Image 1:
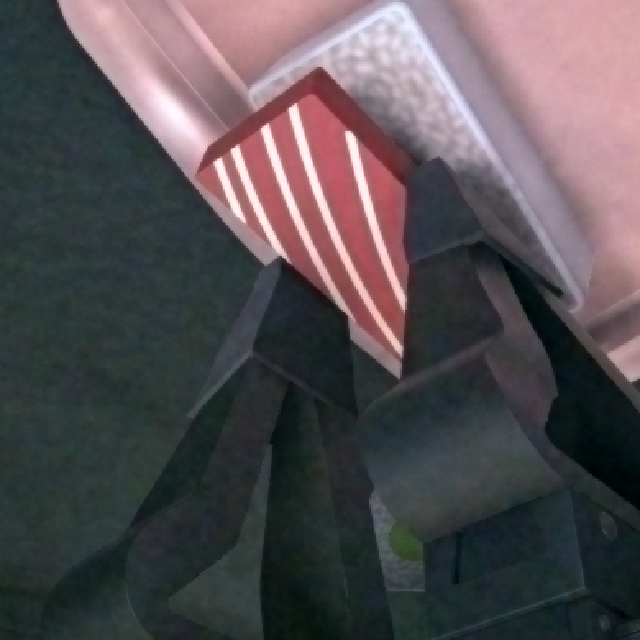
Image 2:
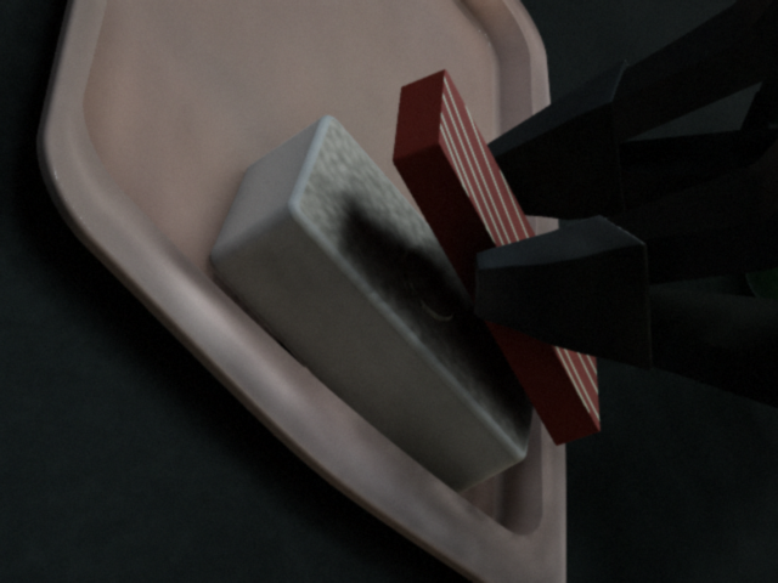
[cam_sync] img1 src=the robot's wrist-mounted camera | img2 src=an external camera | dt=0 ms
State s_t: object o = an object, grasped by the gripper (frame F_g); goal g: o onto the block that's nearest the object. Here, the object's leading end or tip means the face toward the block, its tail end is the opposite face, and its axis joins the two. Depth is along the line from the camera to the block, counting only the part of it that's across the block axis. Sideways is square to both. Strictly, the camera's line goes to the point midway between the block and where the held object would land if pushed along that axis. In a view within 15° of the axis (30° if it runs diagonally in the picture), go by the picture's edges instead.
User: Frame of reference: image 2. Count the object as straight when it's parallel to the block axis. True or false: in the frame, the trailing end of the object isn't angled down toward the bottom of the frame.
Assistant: False

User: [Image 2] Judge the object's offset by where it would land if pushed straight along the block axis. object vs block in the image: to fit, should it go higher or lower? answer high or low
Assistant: high

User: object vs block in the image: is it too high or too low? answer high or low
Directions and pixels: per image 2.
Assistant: low

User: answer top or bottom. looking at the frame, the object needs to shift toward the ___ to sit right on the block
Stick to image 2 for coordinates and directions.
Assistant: top

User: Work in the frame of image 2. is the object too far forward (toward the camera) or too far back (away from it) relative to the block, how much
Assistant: too far forward, 1.2 mm

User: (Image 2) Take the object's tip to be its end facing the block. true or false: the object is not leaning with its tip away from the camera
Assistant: true

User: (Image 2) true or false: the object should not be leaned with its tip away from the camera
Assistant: false

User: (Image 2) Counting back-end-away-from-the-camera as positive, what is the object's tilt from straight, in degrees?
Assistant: 9 degrees
